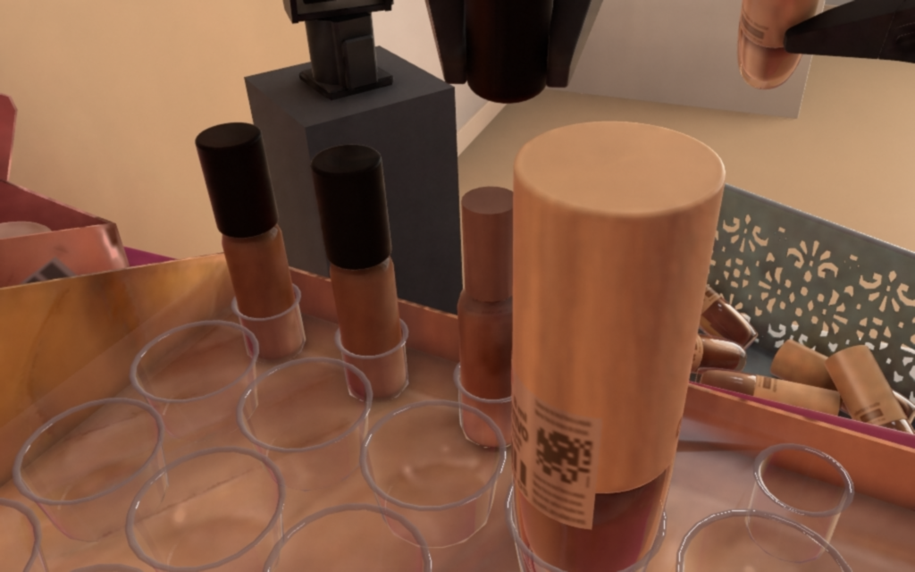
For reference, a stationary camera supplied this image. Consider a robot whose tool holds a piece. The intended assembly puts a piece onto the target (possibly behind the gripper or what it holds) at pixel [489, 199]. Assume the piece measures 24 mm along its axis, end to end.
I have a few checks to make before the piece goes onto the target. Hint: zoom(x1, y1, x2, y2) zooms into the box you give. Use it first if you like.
zoom(280, 0, 610, 330)
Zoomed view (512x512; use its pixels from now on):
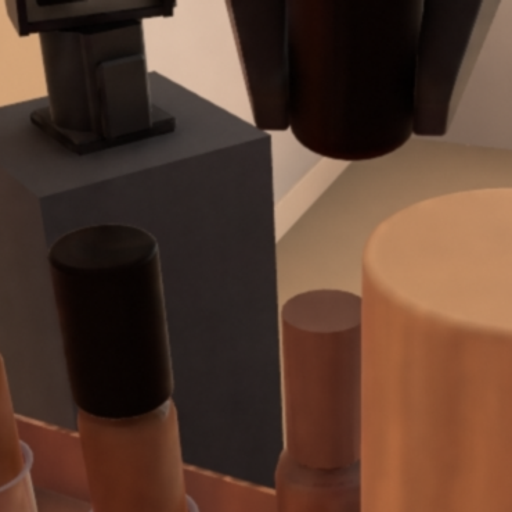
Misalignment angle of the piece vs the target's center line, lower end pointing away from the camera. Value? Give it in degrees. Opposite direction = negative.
15
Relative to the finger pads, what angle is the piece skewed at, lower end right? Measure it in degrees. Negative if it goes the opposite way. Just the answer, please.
0
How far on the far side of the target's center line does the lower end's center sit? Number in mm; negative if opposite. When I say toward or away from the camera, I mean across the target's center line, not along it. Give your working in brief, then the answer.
Lower end at (352, 124), target at (325, 310)
Gap along the axis ≈ 22.0 mm
Pushed straight on, it lands at (352, 292)
Its miss has a component of 17.4 px farther from the camera
Scale that way ≈ 3.85 px/mm
Offset = 17.4 / 3.85 = 4.5 mm
=> 4.5
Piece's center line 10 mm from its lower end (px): (354, 47)
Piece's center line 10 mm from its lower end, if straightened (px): (352, 37)
